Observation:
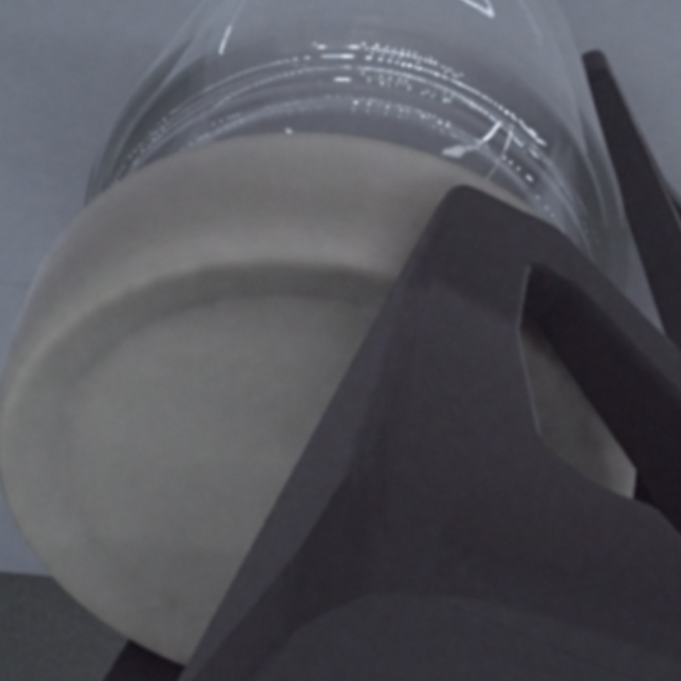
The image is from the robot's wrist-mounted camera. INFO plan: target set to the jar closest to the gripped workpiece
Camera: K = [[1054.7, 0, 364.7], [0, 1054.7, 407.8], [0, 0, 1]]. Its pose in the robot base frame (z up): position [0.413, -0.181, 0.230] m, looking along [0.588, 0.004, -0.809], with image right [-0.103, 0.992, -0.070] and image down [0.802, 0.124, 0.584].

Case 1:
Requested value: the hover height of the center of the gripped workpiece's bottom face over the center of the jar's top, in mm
6

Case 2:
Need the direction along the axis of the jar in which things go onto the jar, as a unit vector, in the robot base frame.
[0.00, 0.00, -1.00]

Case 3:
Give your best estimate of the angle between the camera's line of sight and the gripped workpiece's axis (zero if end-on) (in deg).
42

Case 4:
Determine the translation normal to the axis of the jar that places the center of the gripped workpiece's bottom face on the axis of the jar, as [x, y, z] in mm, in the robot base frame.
[-6.7, 1.1, 0.0]

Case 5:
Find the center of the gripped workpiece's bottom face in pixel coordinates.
(323, 412)

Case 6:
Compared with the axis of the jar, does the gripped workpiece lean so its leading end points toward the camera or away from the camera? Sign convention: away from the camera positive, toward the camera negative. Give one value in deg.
-5

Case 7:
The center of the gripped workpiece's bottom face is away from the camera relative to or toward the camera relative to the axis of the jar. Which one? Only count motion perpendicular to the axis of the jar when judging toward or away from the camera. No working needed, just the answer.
Away

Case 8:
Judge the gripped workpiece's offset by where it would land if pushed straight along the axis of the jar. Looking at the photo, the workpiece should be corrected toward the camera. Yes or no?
Yes

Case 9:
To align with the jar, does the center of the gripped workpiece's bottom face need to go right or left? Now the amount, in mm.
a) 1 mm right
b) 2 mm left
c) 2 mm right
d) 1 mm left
a

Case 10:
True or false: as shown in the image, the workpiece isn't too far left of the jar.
False

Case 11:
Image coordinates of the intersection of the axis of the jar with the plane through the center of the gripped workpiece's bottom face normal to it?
(336, 374)

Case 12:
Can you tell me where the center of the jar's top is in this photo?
(339, 351)

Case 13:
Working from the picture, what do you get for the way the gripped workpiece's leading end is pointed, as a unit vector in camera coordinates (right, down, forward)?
[0.09, -0.65, 0.75]

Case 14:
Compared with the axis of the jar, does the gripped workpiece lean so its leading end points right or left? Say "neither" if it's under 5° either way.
neither

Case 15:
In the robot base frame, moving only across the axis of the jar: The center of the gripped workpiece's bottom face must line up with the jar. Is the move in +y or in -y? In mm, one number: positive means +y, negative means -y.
1

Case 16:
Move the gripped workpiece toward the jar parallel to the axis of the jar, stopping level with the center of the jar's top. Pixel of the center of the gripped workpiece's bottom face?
(327, 389)

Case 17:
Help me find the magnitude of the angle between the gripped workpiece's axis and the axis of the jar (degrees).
5
